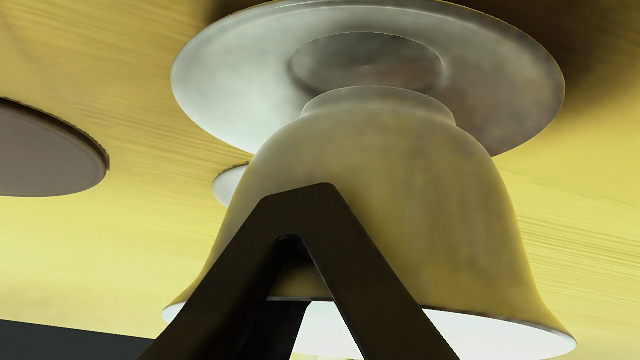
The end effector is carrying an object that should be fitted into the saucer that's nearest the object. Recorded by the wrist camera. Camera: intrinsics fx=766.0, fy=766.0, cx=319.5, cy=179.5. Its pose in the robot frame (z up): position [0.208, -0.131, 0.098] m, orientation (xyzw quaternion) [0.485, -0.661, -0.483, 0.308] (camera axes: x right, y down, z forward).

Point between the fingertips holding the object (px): [305, 208]
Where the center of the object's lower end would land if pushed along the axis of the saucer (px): [377, 108]
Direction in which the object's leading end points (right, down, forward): [0.08, -0.94, 0.32]
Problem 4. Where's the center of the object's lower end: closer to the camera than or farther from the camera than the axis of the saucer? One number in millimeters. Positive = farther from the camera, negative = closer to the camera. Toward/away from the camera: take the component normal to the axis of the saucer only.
0.7
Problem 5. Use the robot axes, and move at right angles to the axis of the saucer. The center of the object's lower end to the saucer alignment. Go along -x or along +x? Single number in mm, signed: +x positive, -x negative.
1.7
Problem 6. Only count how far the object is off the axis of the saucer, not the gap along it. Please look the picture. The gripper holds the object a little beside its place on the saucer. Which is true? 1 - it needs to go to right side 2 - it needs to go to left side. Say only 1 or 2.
2
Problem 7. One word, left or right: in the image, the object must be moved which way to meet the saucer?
left
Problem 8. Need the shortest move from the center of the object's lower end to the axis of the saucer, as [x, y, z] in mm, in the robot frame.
[1.7, 2.8, 0.0]
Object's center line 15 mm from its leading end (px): [373, 177]
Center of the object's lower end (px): [377, 118]
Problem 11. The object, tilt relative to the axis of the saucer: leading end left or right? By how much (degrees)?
1° right
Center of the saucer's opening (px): [364, 106]
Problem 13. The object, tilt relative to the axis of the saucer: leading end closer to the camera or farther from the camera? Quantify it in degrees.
1° closer
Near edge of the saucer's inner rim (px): [366, 7]
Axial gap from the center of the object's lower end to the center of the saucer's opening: 2.6 mm
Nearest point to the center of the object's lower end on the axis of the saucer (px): [364, 116]
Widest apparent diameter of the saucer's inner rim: 362 px
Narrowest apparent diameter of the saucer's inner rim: 161 px
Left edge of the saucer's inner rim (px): [188, 100]
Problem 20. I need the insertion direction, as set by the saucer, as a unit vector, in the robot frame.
[0.00, 0.00, -1.00]
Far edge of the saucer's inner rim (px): [363, 170]
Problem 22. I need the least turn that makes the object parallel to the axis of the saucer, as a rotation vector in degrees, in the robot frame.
[1, 1, 0]
